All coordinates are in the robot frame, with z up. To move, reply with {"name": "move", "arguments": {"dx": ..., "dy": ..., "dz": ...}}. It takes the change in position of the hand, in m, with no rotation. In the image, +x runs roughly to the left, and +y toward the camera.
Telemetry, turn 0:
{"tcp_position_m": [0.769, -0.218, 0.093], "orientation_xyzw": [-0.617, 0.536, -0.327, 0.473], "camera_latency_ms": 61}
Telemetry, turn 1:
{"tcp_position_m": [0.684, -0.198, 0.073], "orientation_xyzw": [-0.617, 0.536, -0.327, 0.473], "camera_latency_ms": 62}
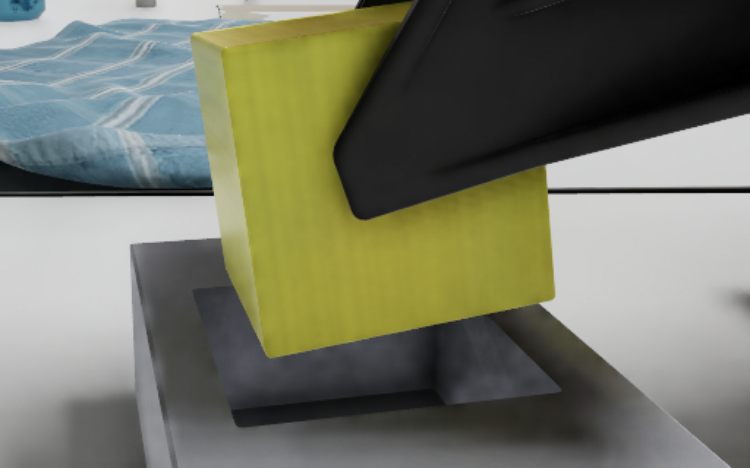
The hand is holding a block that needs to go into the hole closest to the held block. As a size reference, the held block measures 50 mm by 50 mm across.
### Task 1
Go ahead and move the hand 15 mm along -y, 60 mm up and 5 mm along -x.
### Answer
{"name": "move", "arguments": {"dx": -0.005, "dy": -0.015, "dz": 0.060}}
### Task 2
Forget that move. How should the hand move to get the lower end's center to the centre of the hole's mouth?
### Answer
{"name": "move", "arguments": {"dx": 0.003, "dy": 0.003, "dz": -0.009}}
